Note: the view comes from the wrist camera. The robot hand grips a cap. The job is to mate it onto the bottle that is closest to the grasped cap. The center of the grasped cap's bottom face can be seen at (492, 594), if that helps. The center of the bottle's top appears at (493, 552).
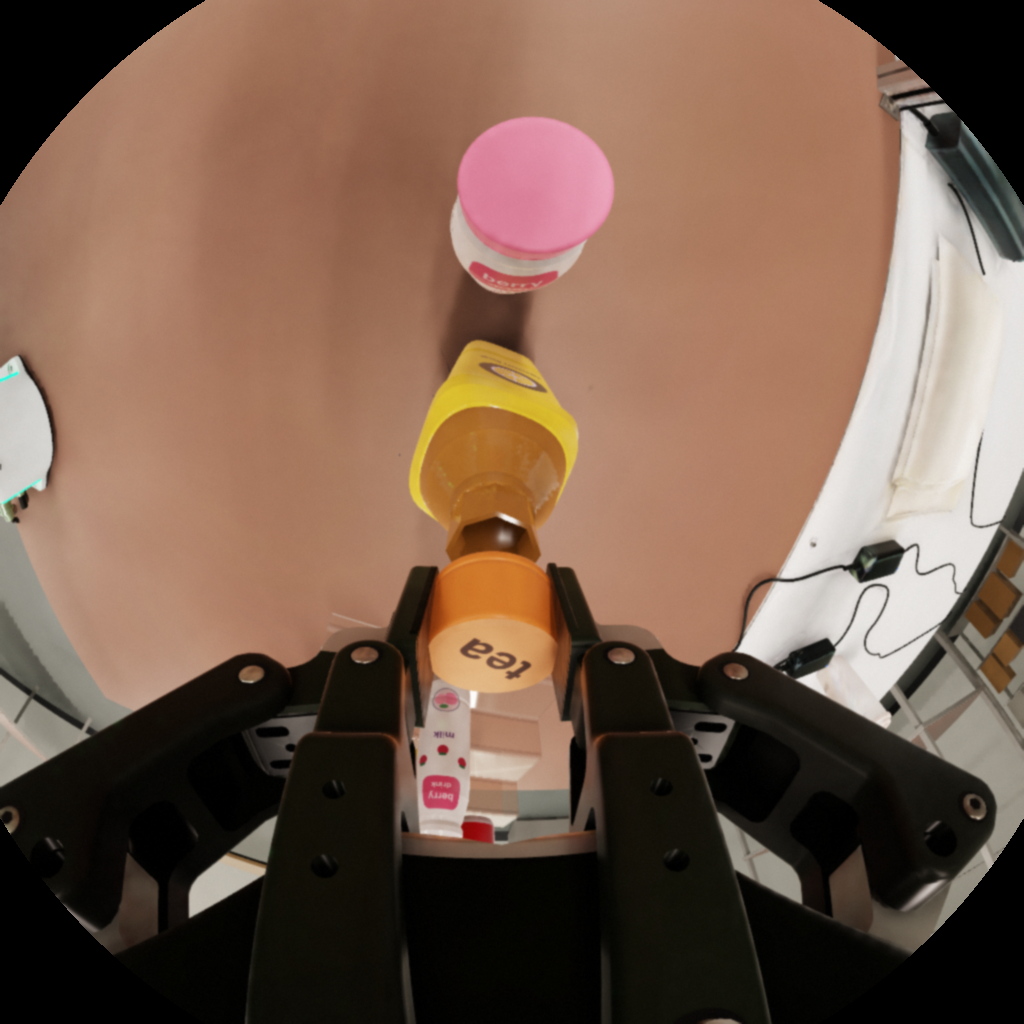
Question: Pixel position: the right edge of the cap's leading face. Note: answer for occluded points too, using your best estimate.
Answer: (552, 592)
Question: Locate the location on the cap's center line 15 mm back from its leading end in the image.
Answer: (492, 640)
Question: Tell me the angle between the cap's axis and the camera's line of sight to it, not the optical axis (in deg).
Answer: 47°
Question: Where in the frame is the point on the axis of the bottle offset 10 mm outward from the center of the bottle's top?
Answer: (494, 575)
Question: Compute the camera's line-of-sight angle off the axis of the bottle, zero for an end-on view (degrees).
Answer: 35°
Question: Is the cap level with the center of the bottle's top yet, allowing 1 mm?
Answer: no
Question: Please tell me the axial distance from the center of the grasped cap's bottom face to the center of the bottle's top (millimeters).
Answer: 10.3 mm
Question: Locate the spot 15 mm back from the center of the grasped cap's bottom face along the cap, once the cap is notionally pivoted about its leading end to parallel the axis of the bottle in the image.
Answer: (493, 636)
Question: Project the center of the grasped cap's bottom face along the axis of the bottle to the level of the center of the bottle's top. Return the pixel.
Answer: (492, 569)
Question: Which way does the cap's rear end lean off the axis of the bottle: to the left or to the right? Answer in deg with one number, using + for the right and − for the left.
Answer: 0
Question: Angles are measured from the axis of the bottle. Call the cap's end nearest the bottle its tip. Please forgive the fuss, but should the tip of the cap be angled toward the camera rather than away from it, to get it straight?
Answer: No
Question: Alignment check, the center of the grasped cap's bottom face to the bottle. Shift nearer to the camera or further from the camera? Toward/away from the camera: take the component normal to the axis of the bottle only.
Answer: nearer
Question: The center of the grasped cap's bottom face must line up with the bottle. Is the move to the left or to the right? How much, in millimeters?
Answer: right, 0.6 mm
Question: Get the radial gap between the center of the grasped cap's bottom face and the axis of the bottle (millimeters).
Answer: 5.8 mm
